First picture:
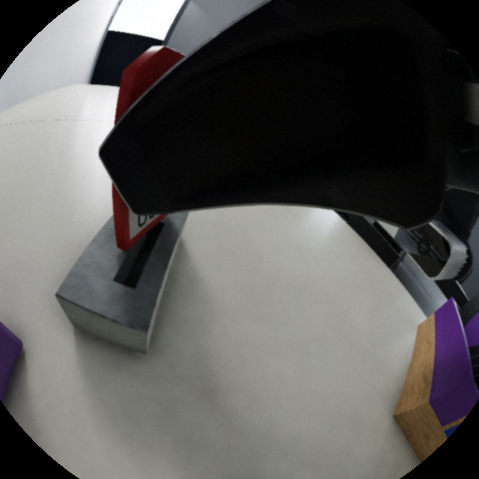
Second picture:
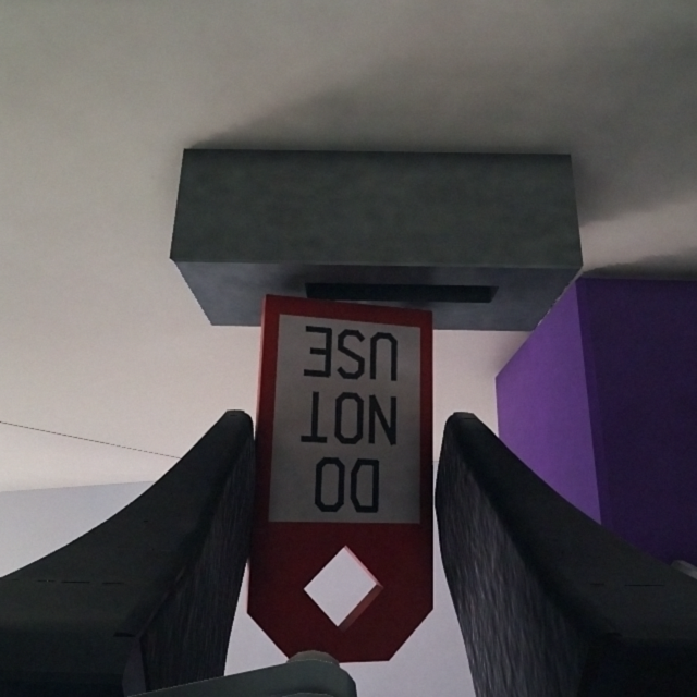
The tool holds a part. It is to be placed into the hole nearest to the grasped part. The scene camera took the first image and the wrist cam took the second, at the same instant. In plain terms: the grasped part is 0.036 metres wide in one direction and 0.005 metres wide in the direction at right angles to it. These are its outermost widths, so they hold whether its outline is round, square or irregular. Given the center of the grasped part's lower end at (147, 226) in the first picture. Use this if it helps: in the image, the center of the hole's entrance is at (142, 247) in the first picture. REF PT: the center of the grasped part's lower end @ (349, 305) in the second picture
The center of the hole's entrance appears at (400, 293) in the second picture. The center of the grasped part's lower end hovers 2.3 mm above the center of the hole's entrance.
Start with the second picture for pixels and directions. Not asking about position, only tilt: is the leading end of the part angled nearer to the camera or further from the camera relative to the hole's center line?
Nearer
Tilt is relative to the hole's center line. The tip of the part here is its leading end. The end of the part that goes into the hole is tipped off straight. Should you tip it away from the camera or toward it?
away
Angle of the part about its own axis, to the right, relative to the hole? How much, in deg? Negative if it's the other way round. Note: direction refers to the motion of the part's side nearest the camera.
+15
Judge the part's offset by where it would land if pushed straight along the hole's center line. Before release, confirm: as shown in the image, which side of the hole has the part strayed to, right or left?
Left
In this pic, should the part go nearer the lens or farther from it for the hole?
Nearer
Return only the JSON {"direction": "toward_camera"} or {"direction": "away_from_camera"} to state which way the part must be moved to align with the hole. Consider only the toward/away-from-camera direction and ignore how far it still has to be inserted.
{"direction": "toward_camera"}
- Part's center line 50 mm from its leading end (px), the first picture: (160, 105)
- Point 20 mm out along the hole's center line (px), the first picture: (147, 206)
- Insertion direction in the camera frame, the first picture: [-0.40, 0.72, 0.57]
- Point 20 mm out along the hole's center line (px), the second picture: (400, 385)
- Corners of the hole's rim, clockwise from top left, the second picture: (304, 282), (499, 286), (490, 302), (307, 299)
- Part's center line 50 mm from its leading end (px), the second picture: (342, 553)
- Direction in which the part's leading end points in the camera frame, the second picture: [0.03, -0.98, 0.22]
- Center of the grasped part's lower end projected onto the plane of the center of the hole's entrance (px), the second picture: (349, 295)
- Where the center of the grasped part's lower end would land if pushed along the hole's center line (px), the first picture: (146, 230)
